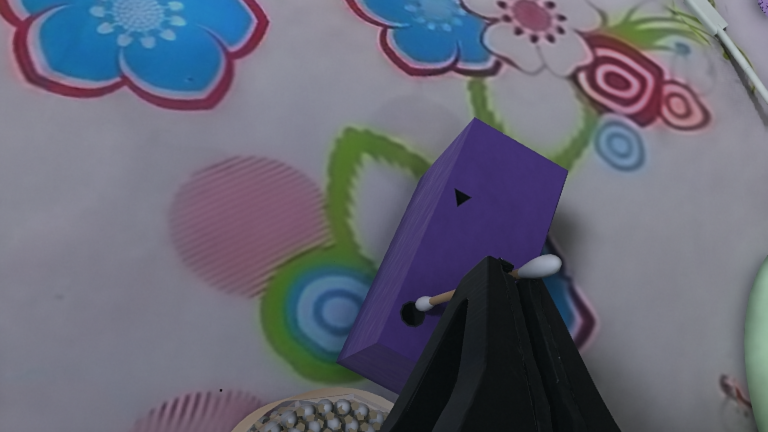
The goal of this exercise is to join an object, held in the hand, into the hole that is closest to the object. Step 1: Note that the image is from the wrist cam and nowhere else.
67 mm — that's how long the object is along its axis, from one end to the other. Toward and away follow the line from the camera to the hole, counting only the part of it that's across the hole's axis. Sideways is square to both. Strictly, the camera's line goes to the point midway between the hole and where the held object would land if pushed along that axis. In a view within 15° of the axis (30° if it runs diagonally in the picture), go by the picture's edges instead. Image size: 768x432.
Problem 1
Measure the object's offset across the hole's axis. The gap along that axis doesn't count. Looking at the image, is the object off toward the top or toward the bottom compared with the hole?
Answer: It's off toward the top of the image.
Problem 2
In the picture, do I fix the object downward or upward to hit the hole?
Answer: Fix it downward in the picture.
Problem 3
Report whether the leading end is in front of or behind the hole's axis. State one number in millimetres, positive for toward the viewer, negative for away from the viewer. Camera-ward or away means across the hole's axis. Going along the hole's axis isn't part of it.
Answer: -2.1
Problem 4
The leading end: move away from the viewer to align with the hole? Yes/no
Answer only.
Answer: No
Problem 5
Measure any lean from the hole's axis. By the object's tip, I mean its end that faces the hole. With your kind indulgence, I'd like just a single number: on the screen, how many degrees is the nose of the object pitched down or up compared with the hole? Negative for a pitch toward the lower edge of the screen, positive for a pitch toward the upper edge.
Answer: +4.7°
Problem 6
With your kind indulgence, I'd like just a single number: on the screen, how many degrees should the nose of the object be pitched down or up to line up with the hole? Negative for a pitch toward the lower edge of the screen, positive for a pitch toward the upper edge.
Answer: -4.7°
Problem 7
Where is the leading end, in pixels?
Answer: (419, 305)
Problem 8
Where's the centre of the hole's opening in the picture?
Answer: (412, 314)
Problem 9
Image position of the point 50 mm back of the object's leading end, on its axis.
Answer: (509, 277)
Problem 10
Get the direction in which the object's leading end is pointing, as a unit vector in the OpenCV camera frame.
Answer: [-0.32, 0.25, 0.91]
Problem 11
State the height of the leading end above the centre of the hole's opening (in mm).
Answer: 2.3 mm
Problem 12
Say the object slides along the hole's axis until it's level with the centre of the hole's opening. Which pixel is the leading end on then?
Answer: (416, 307)
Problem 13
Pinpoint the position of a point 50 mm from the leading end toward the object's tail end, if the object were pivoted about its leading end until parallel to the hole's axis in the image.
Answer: (501, 259)
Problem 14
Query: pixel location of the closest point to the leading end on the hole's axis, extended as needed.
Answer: (415, 312)
